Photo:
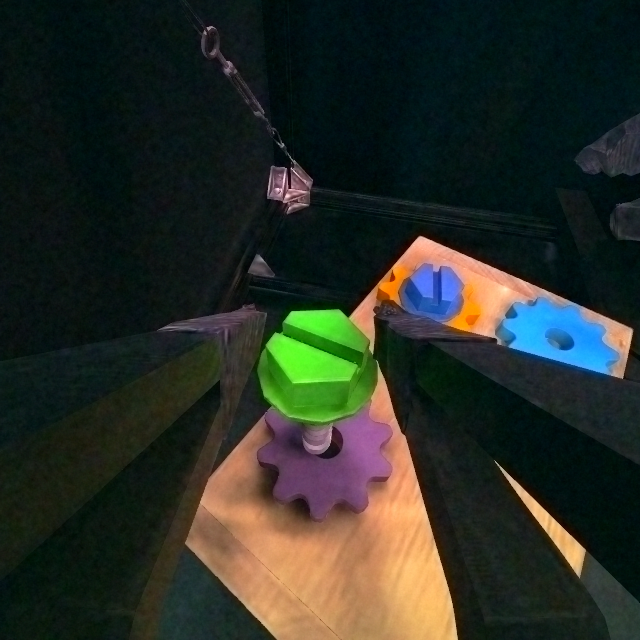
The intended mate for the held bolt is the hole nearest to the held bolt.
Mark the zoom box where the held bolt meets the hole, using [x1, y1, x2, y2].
[250, 370, 380, 500]
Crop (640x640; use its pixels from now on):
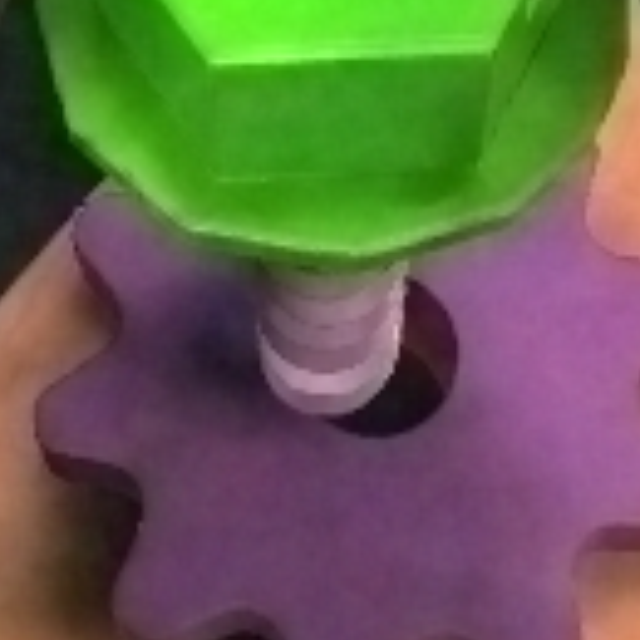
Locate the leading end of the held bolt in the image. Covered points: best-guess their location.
(328,349)
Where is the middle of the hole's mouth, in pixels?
(375,350)
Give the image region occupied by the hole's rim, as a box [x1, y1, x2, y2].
[292, 268, 458, 436]
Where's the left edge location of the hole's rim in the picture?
(291,343)
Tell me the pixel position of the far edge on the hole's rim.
(380,268)
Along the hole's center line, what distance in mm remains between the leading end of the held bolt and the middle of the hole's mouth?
3 mm
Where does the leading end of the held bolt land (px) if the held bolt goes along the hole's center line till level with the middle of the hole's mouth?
(327,363)
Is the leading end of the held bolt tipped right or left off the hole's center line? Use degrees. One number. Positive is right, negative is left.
1
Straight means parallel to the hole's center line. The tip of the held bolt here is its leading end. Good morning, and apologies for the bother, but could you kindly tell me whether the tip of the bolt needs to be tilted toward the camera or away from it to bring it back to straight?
Away
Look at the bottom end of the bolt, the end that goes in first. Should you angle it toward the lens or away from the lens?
away
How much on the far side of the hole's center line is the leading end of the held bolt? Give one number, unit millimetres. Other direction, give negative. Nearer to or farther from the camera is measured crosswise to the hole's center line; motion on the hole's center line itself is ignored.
-1
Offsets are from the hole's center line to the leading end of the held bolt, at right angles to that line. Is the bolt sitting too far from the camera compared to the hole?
No
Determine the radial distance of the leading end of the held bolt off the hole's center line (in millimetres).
4 mm
